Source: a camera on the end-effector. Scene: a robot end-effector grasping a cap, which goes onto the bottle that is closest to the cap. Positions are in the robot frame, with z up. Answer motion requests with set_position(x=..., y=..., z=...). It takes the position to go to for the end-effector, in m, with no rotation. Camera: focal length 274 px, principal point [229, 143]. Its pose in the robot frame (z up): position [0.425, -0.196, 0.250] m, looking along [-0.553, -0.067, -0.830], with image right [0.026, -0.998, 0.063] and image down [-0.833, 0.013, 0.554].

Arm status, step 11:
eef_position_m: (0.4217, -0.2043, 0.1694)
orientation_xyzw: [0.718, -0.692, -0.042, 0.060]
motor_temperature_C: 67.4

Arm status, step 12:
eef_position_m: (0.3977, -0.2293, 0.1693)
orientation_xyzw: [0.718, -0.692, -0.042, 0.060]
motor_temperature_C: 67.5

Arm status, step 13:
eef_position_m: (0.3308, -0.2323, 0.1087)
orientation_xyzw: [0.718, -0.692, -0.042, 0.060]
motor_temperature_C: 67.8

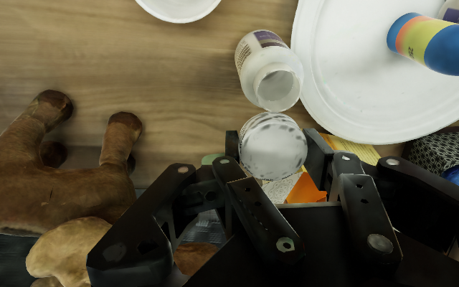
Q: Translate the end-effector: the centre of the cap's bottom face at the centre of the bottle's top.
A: set_position(x=0.3516, y=-0.2415, z=0.0815)
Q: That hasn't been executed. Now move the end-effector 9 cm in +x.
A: set_position(x=0.4208, y=-0.2323, z=0.1087)
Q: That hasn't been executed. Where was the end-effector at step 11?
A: (0.4217, -0.2043, 0.1694)
